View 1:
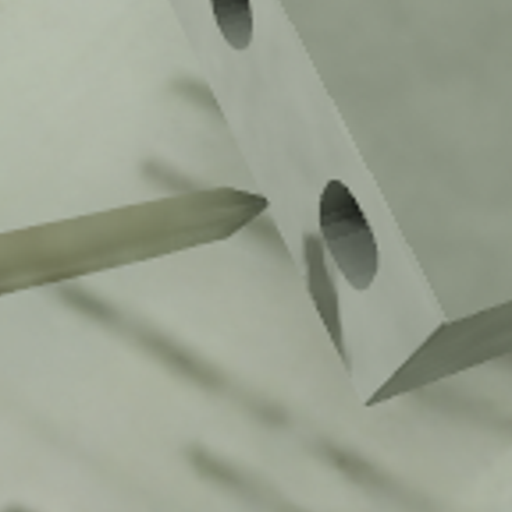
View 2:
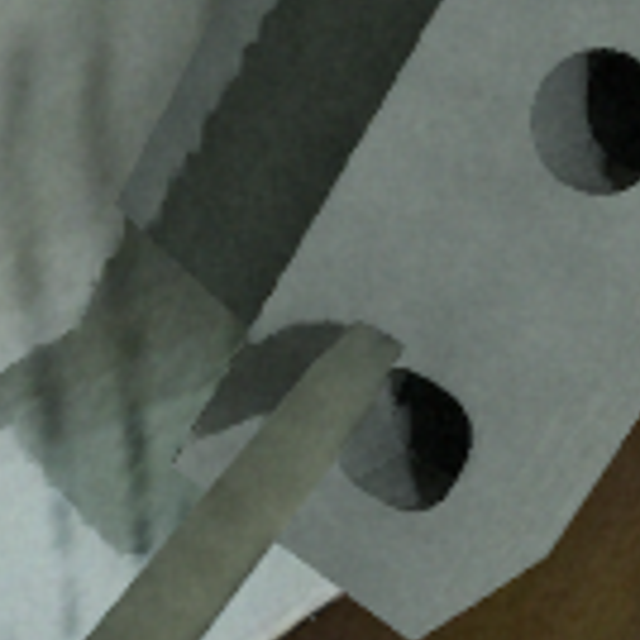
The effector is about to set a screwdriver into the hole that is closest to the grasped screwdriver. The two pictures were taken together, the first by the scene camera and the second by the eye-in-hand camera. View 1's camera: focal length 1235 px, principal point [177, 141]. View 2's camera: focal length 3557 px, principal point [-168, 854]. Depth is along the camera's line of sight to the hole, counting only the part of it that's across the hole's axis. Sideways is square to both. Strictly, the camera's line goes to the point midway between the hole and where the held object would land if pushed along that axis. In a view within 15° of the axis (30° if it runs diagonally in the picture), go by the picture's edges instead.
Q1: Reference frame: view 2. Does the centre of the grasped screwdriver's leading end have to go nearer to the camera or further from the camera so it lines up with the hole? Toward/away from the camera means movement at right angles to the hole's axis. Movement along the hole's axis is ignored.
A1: further
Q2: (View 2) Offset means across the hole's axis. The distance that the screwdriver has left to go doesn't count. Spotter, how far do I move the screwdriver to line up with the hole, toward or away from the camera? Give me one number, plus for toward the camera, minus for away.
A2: -4.2 mm
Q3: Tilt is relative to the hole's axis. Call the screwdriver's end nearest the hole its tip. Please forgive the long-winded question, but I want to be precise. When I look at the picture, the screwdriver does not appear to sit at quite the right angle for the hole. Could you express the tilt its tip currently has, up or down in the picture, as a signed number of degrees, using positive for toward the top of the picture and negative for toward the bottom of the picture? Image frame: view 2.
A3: +10°
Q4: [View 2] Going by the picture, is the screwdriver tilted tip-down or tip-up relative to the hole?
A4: tip-up
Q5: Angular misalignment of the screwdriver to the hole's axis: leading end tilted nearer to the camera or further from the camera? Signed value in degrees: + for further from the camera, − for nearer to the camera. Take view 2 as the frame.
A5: +6
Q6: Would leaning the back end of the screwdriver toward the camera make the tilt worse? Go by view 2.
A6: Yes
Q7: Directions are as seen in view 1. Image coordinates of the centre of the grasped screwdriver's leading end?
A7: [266, 203]
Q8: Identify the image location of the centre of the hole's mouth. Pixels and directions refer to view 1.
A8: [347, 235]
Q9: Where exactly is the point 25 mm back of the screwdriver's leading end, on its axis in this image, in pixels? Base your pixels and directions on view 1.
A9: [45, 254]
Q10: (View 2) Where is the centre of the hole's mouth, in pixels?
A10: [402, 440]
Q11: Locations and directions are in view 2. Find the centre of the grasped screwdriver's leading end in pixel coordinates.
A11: [383, 336]
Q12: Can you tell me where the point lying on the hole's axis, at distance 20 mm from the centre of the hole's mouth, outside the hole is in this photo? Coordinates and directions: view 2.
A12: [302, 492]
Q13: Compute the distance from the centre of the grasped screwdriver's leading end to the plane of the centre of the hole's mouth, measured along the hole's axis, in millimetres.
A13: 4.4 mm
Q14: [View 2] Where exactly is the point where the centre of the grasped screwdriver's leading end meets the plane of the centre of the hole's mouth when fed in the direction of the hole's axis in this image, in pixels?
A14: [404, 327]
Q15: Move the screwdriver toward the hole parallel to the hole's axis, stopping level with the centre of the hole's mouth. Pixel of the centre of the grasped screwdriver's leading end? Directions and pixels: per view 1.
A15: [303, 191]
